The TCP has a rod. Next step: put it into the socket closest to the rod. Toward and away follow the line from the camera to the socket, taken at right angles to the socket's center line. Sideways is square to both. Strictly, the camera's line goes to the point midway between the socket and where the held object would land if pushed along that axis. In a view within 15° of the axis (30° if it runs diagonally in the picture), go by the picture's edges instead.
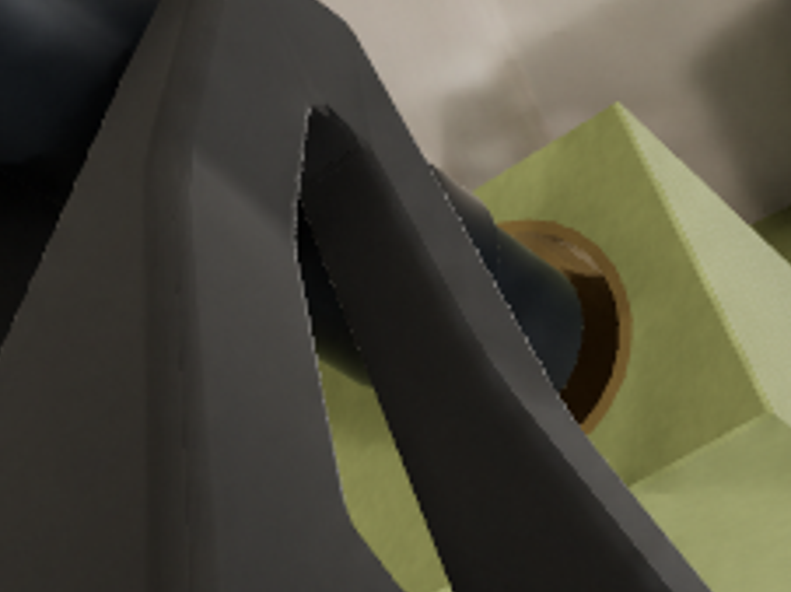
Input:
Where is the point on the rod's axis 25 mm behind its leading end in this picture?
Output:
(305, 216)
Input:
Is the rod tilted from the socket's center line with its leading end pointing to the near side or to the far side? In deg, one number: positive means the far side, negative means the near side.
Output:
-12
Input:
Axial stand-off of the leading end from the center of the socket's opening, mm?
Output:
7 mm
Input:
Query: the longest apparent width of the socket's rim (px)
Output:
237
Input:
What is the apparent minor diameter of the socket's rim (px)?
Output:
204
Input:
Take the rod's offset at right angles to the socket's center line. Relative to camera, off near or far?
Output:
Near
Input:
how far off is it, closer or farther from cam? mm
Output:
closer, 4 mm
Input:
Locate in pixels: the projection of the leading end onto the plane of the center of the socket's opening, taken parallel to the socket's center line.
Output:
(542, 372)
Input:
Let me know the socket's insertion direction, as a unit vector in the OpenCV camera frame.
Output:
[0.54, 0.41, 0.73]
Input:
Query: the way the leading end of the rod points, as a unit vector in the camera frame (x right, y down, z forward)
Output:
[0.66, 0.48, 0.57]
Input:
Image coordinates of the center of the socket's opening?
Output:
(508, 344)
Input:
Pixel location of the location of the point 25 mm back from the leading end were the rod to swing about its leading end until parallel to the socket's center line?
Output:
(349, 245)
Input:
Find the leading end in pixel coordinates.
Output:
(506, 348)
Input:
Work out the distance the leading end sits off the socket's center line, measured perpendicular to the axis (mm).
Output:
4
